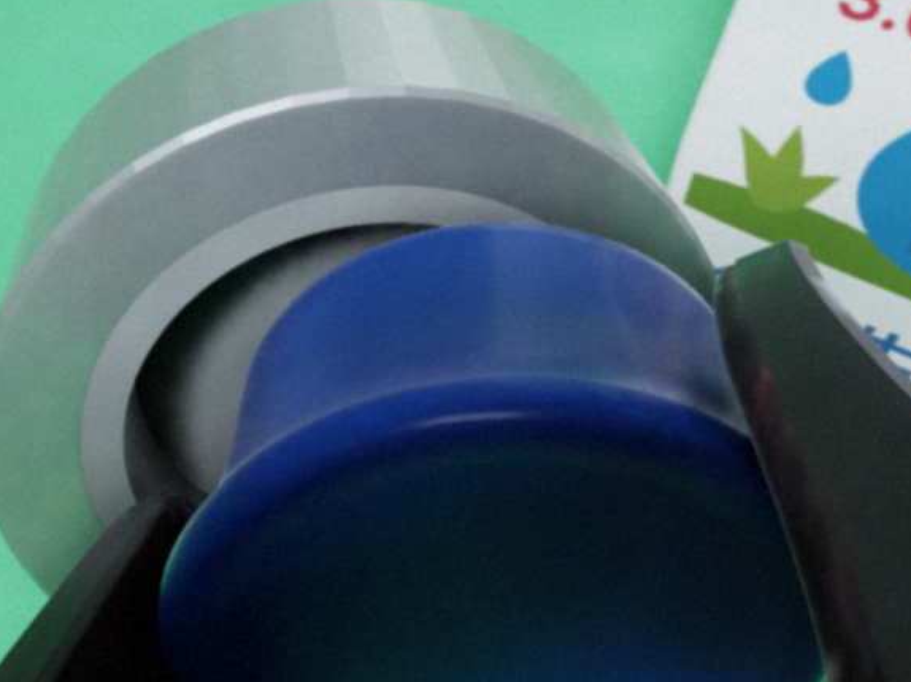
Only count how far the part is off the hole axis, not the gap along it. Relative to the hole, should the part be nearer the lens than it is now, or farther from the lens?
Farther

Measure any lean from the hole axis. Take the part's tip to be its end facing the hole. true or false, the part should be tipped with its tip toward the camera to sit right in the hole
false

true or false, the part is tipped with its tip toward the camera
true

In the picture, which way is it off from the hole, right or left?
right

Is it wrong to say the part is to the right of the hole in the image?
No

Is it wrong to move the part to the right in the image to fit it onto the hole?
Yes

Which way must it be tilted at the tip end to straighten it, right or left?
left

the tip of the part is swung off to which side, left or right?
right
